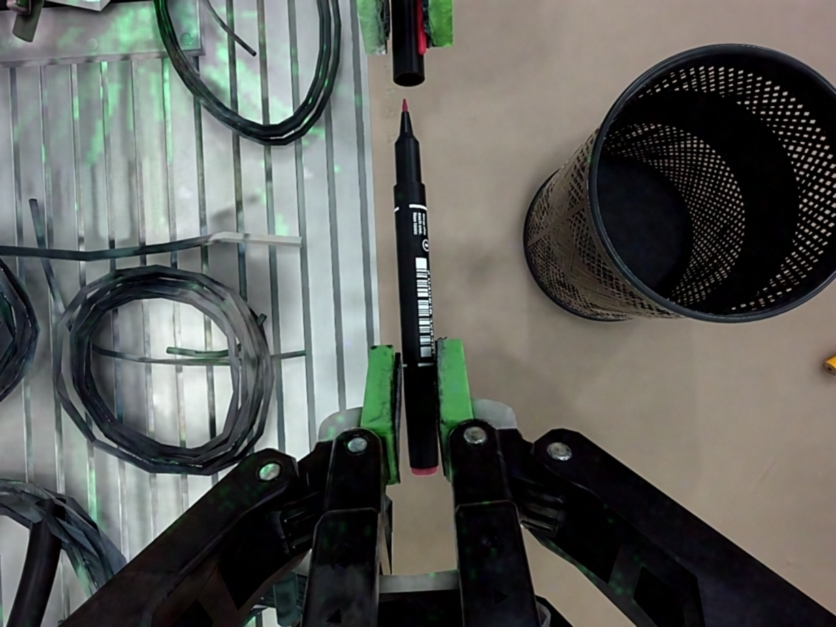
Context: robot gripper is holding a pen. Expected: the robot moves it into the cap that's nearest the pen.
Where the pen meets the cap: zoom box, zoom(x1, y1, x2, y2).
zoom(310, 40, 450, 180)
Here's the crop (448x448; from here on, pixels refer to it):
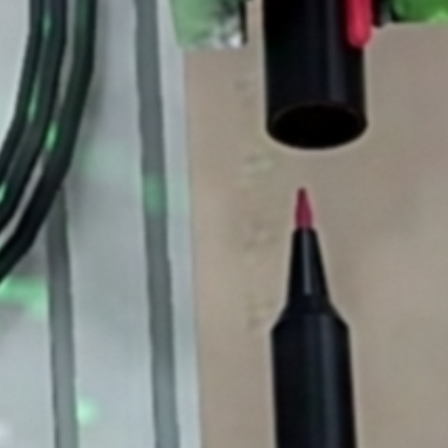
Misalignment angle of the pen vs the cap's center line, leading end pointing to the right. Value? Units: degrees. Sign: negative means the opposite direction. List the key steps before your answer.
Leading end at (302,188)
20 mm back along its center line: (312,369)
If it were straight, that would be at (309,375)
The difference has a component of 3.3 px to the right
At about 9.47 px/mm, that's 3.3 / 9.47 = 0.3 mm
Its rear end leans asin(0.3 / 20) = 1° that way, so its leading end points to the left
Answer: -1
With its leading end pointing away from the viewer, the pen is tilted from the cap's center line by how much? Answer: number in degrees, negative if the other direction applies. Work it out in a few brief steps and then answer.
If it were straight, the pen would be seen about 66° from end-on
It's seen about 61° from end-on
Its rear end leans 66 - 61 = 5° toward the viewer, so its leading end points away from the viewer
Answer: +5
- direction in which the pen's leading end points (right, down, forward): [-0.05, -0.99, 0.09]
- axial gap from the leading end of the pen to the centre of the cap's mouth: 5.6 mm
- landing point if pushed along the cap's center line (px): (300,135)
